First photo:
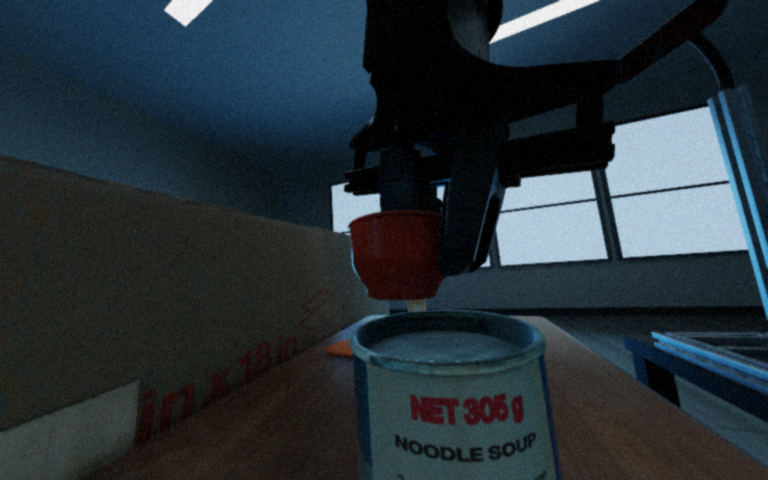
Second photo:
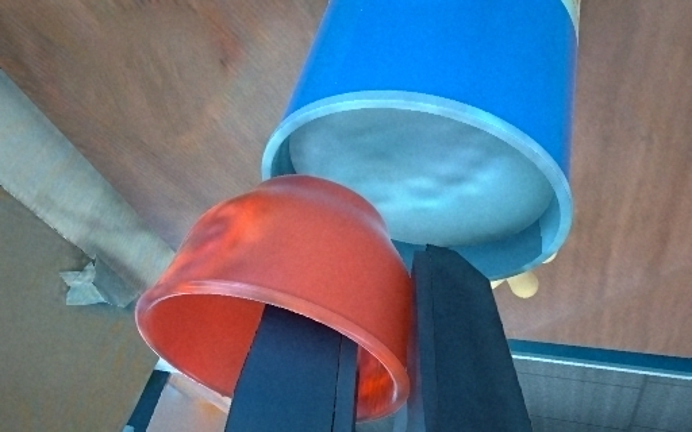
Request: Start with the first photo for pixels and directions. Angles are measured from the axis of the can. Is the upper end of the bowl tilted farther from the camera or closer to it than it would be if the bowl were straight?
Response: farther
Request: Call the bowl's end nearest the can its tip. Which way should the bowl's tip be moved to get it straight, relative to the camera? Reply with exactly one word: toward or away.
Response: away
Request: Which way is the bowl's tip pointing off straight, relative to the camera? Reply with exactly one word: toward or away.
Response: toward
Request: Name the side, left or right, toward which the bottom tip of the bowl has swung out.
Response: left
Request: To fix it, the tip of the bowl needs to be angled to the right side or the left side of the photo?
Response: It needs to be angled to the right side.
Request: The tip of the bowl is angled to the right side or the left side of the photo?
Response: It is angled to the left side.
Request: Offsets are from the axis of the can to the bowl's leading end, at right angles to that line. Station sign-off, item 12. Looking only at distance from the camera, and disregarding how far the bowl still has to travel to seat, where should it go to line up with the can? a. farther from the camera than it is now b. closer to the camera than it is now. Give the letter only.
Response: b
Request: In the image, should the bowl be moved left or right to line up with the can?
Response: Right
